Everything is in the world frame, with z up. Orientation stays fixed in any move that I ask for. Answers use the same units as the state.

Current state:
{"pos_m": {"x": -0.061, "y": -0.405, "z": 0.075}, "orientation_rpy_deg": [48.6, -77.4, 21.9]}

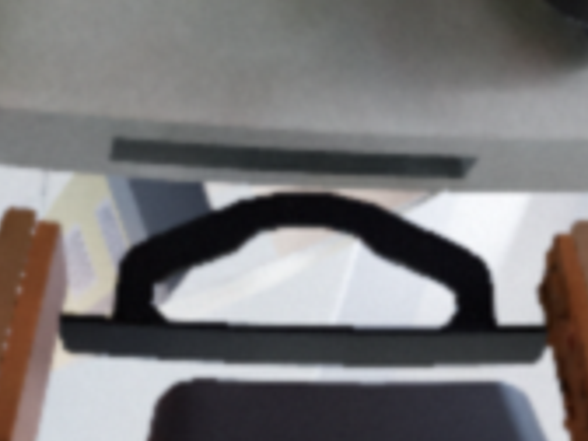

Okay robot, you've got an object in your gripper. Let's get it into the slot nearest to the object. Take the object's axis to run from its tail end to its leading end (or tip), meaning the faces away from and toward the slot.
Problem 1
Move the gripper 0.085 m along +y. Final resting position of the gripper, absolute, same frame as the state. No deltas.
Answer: {"x": -0.061, "y": -0.320, "z": 0.075}
